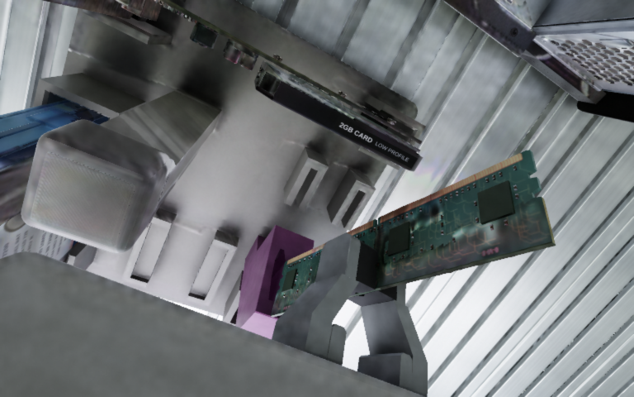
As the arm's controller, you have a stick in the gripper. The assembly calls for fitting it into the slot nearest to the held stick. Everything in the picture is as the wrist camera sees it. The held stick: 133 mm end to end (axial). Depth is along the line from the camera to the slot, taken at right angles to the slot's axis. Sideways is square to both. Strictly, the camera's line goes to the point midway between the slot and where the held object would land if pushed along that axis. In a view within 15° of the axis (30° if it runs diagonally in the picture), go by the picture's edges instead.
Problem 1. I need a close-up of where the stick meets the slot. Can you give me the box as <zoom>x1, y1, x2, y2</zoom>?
<zoom>230, 87, 540, 397</zoom>
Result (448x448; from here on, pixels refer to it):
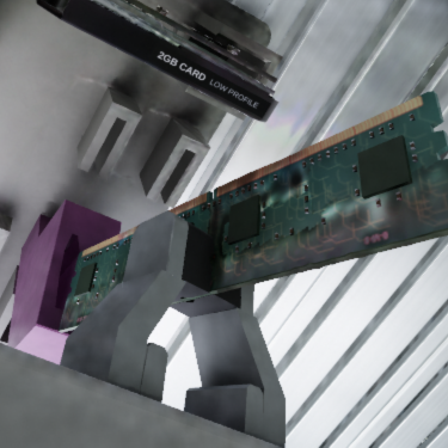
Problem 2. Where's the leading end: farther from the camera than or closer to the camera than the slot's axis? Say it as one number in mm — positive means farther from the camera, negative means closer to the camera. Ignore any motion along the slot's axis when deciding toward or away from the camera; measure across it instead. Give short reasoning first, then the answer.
Leading end at (70, 290), slot at (68, 269)
Gap along the axis ≈ 4.5 mm
Pushed straight in, it lands at (65, 295)
Its miss has a component of 21.3 px closer to the camera
Scale that way ≈ 2.19 px/mm
Offset = 21.3 / 2.19 = 9.7 mm
So: -9.7
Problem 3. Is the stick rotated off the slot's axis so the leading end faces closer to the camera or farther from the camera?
Farther
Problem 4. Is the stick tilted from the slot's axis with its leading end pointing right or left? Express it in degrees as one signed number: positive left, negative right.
14
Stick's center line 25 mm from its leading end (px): (108, 276)
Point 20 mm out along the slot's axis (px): (90, 244)
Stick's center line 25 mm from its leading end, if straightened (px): (99, 259)
